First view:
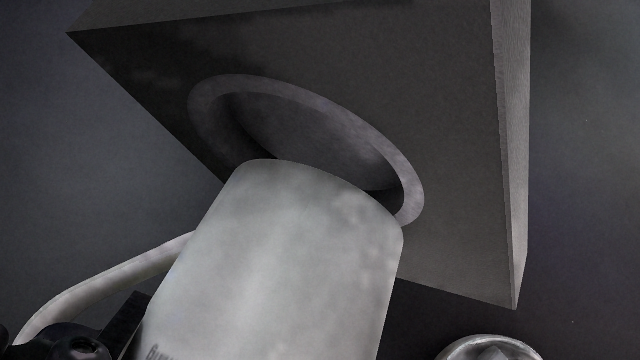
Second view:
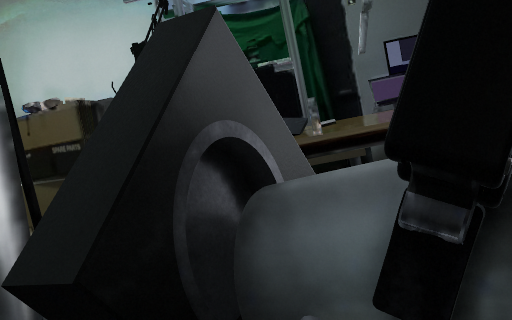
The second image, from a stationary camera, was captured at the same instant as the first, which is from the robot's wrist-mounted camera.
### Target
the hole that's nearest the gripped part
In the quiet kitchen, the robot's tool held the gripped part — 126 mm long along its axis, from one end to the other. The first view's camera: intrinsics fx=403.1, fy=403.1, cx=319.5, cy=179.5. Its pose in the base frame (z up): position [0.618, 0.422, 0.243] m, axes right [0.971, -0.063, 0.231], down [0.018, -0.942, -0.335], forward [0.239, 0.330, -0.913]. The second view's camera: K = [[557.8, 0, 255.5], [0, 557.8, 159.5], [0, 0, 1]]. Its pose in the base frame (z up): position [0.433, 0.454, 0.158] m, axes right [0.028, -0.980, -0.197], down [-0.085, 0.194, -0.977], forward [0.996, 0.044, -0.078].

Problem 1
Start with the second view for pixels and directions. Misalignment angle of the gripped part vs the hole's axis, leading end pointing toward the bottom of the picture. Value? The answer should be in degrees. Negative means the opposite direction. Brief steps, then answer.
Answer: Leading end at (277, 273)
50 mm back along its center line: (399, 265)
If it were straight, that would be at (399, 268)
The difference has a component of 2.5 px toward the top of the picture
At about 2.81 px/mm, that's 2.5 / 2.81 = 0.9 mm
Its back end leans asin(0.9 / 50) = 1° that way, so its leading end points toward the bottom of the picture
Answer: +1
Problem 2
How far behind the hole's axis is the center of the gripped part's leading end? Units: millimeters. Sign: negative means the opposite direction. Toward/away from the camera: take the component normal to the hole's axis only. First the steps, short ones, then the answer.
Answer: The second view: leading end at (277, 273), hole at (244, 231)
The first view: leading end at (318, 209), hole at (302, 167)
Let g be the gap along the axis, d the offset away from the second view's camera, and s the offset downward in the second view
s ≈ 16.9 mm
In the second view it looks 12.1 mm out along the axis: 0.85 g + 0.52 d - 0.02 s = 12.1
In the first view it looks 12.9 mm across the axis (right is positive): 0.96 d - 0.29 s = 12.9
Solving: g = 3.3 mm, d = 18.5 mm
Answer: +18.5
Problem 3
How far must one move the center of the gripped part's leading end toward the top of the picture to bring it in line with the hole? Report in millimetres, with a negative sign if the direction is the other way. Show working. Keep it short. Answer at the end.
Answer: Leading end at (277, 273), hole at (244, 231)
Gap along the axis ≈ 3.4 mm
Pushed straight in, it lands at (270, 273)
Its miss has a component of 43.1 px toward the bottom of the picture
Scale that way ≈ 2.55 px/mm
Offset = 43.1 / 2.55 = 16.9 mm
Answer: +16.9
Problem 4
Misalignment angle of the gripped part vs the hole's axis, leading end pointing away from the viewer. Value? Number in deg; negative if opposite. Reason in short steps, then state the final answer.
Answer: If it were straight, the gripped part would be seen about 62° from end-on
It's seen about 63° from end-on
Its back end leans 63 - 62 = 1° away from the viewer, so its leading end points toward the viewer
Answer: -1
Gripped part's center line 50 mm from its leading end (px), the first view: (265, 335)
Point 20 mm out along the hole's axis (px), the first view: (277, 217)
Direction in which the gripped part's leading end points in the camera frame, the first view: [0.36, -0.84, 0.41]
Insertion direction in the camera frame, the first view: [0.38, -0.83, 0.40]
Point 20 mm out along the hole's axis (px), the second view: (290, 228)
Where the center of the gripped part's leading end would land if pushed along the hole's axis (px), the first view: (321, 202)
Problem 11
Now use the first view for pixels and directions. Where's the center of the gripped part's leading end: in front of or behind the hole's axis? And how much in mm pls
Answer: Behind, 22.1 mm
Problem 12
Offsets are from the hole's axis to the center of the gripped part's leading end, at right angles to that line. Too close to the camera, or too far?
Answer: Too far.
